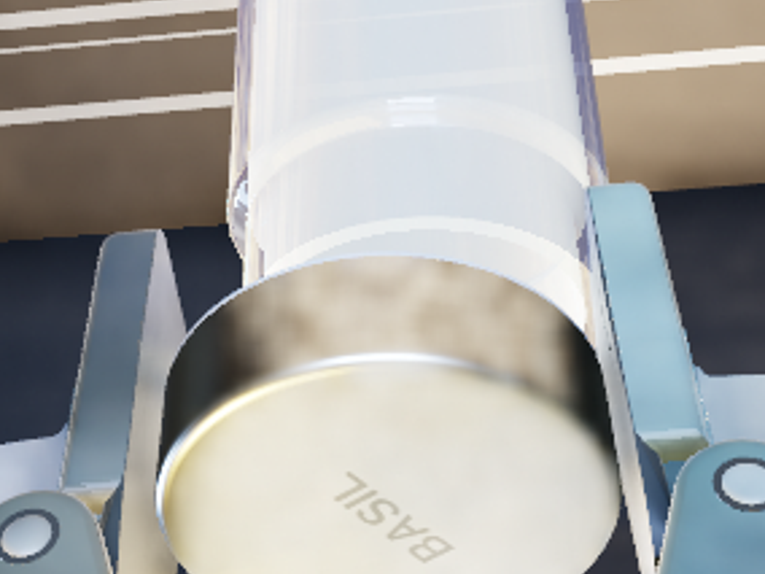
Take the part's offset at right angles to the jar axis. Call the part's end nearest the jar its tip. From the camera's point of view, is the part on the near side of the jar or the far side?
The near side.
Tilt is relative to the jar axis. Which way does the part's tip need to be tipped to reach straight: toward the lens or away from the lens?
Toward the lens, by 9°.
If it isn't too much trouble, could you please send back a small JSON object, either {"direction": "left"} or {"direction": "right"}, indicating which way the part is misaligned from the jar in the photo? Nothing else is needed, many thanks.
{"direction": "left"}
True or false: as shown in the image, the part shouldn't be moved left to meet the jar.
True
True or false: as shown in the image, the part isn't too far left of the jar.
False
